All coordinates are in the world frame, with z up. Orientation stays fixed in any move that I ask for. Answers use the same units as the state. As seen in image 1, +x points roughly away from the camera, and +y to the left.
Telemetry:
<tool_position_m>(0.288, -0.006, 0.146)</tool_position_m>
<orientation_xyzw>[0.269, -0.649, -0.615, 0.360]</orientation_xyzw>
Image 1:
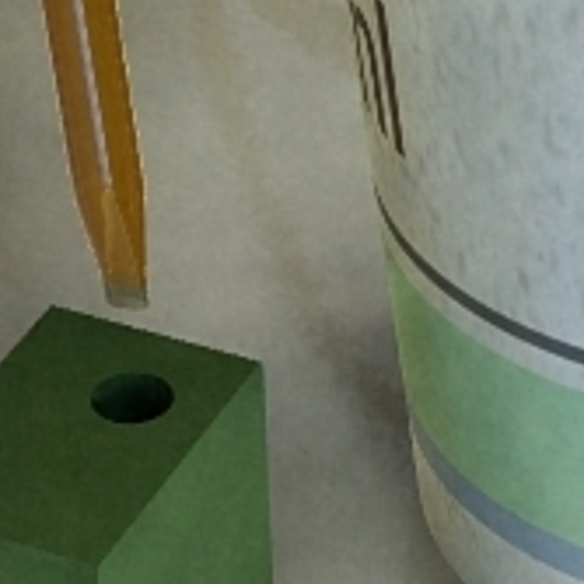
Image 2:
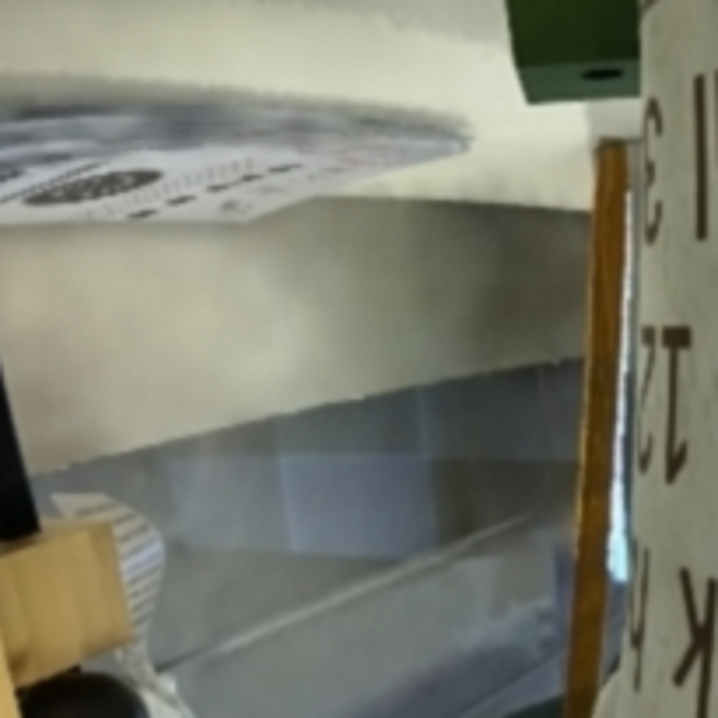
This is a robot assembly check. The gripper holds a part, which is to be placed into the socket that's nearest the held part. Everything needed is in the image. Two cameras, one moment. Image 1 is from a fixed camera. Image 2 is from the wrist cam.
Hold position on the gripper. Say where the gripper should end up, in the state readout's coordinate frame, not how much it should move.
(0.288, -0.006, 0.146)
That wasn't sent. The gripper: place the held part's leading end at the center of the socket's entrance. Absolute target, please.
(0.289, -0.006, 0.136)
